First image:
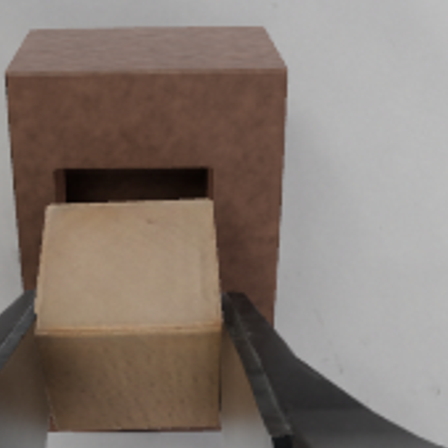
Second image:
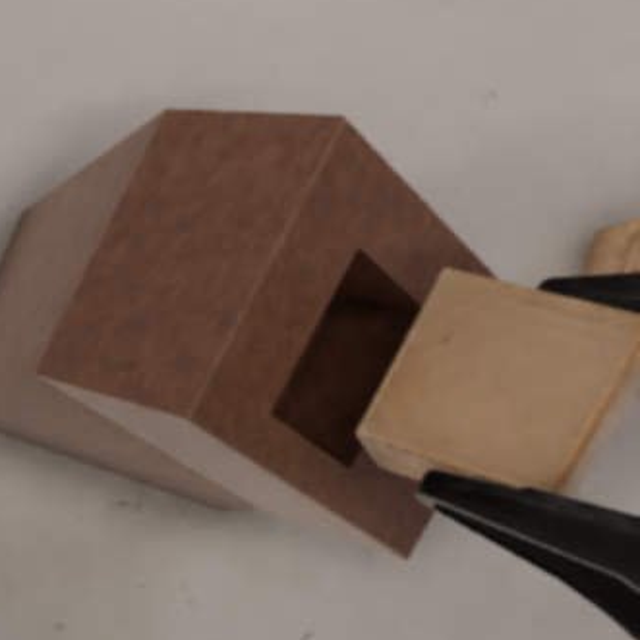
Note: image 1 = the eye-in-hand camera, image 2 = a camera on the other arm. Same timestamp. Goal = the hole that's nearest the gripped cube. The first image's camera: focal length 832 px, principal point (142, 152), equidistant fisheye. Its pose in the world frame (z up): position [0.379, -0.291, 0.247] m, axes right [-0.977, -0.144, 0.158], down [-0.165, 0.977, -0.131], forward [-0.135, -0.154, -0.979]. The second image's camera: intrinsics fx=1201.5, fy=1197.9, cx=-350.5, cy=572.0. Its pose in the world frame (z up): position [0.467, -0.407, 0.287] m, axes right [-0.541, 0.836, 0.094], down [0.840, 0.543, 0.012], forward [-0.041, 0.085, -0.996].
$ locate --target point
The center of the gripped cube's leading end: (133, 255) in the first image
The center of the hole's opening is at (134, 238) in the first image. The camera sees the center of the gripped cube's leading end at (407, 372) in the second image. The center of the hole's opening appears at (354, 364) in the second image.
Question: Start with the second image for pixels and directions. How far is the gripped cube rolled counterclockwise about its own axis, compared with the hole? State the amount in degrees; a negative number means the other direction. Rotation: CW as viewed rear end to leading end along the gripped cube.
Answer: 2
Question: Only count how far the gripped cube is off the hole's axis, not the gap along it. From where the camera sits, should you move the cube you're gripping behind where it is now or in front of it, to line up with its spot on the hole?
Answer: Behind
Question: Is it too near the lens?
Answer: Yes
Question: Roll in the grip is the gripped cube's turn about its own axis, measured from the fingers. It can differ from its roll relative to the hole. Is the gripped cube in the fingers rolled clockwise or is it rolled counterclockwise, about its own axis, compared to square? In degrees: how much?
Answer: counterclockwise, 1°
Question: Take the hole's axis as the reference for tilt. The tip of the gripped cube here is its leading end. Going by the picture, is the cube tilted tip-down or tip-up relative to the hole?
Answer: tip-up
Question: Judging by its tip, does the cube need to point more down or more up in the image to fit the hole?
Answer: down
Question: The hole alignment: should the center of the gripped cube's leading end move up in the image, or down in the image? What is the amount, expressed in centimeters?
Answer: down, 0.05 cm
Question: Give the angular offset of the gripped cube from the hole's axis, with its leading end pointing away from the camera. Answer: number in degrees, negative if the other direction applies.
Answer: -18
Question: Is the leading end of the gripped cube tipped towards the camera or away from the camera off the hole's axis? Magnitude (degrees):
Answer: towards, 18°
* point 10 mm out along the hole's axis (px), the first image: (134, 262)
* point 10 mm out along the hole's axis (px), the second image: (406, 375)
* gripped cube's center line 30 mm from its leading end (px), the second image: (603, 430)
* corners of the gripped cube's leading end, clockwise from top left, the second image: (442, 265), (457, 316), (376, 466), (352, 434)
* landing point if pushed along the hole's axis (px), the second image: (349, 360)
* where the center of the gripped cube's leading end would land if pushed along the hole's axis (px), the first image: (134, 230)
